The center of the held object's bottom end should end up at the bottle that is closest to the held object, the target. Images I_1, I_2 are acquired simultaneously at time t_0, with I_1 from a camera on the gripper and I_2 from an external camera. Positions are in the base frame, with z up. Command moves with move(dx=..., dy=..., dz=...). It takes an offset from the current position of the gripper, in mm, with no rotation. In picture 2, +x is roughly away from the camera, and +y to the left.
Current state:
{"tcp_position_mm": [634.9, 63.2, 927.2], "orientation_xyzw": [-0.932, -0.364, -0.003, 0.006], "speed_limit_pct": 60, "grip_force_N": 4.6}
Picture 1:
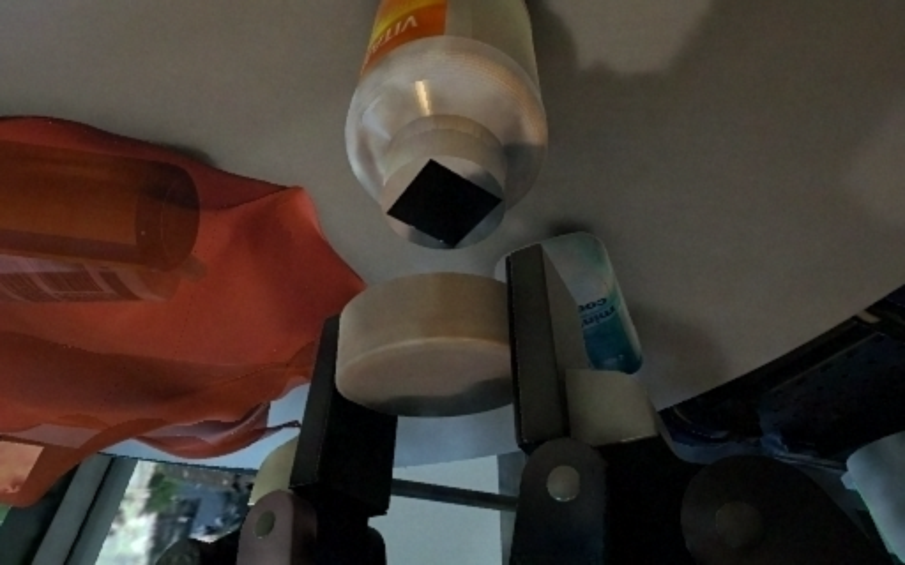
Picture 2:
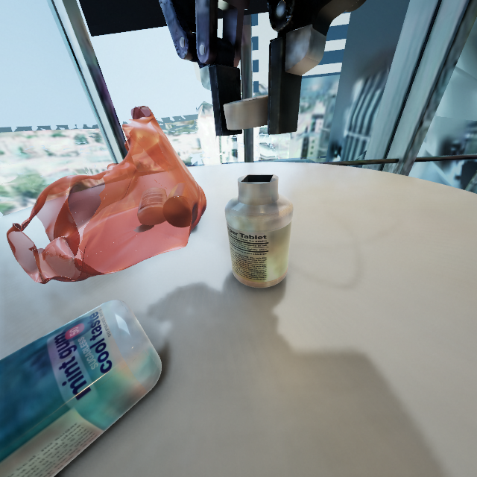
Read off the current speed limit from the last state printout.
60%
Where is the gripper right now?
[634.9, 63.2, 927.2]
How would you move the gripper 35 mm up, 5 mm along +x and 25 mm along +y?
move(dx=5.0, dy=25.0, dz=35.0)
